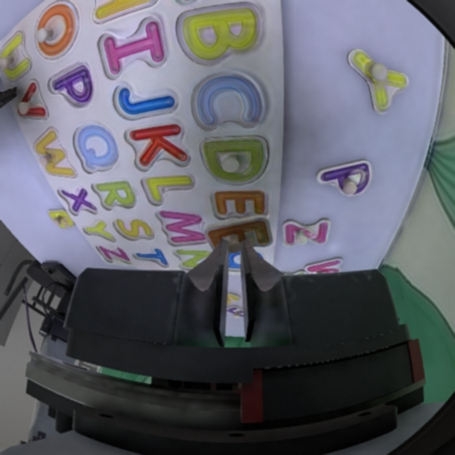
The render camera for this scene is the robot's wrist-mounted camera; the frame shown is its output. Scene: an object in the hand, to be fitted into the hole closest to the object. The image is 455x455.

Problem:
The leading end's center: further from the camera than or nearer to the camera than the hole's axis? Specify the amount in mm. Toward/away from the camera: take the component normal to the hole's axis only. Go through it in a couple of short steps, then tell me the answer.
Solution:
Leading end at x=239, y=234, hole at x=239, y=205
Gap along the axis ≈ 31.1 mm
Pushed straight in, it lands at x=242, y=205
Its miss has a component of 0.6 px nearer to the camera
Scale that way ≈ 0.94 px/mm
Offset = 0.6 / 0.94 = 0.6 mm
Answer: nearer, 0.6 mm
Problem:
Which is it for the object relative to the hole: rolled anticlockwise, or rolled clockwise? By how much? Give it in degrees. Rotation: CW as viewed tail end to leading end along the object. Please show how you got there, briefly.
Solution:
Across its leading end, its midline runs from x=209, y=240 to x=271, y=228
Matched to the hole, that would run from x=207, y=237 to x=271, y=232
So it's rolled about 9° anticlockwise
Answer: anticlockwise, 9°
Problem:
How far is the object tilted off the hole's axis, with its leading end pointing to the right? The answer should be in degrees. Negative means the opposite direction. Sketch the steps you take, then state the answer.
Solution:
Leading end at x=239, y=234
10 mm back along its center line: x=239, y=245
If it were straight, that would be at x=238, y=245
The difference has a component of 1.5 px to the right
At about 1.5 px/mm, that's 1.5 / 1.5 = 1.0 mm
Its tail end leans asin(1.0 / 10) = 6° that way, so its leading end points to the left
Answer: -6
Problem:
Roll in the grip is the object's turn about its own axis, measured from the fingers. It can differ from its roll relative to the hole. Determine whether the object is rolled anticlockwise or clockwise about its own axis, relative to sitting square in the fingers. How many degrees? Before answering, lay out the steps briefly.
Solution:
Across its leading end, its midline runs from x=209, y=240 to x=271, y=228
Square in the fingers, that would run from x=207, y=235 to x=271, y=234
So it's rolled about 15° anticlockwise
Answer: anticlockwise, 15°
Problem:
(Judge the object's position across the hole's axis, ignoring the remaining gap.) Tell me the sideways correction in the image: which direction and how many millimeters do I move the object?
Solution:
Left, 1.9 mm
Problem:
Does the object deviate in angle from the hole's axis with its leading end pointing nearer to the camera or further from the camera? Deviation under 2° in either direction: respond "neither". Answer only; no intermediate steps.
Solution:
neither
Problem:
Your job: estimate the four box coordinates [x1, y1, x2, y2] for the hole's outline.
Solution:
[210, 189, 268, 220]
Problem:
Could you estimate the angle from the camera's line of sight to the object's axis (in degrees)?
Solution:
49°
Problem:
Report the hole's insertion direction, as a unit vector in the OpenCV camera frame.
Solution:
[0.11, -0.73, 0.68]
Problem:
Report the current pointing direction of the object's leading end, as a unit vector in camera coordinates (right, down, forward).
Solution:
[0.01, -0.73, 0.69]
